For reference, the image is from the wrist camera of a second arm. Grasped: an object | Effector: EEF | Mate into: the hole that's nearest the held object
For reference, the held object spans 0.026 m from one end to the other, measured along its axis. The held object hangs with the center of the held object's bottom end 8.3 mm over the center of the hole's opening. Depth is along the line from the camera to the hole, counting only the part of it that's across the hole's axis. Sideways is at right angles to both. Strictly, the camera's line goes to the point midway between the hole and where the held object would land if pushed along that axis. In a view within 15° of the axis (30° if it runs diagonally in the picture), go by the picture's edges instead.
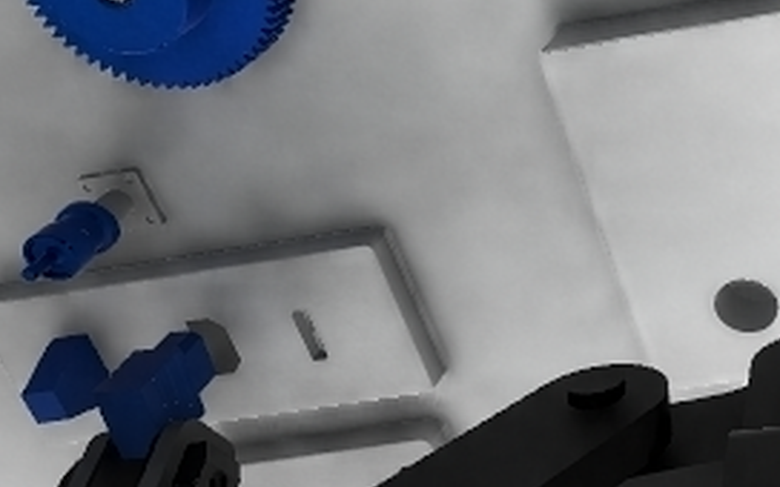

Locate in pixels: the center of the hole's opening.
(215, 346)
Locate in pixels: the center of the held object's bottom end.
(194, 356)
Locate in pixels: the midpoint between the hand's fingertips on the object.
(157, 467)
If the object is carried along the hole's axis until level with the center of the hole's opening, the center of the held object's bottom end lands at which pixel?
(213, 336)
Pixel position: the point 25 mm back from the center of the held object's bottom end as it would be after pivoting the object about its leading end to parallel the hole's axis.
(131, 423)
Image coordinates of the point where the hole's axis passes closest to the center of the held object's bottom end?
(196, 367)
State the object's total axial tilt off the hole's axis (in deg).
1 deg
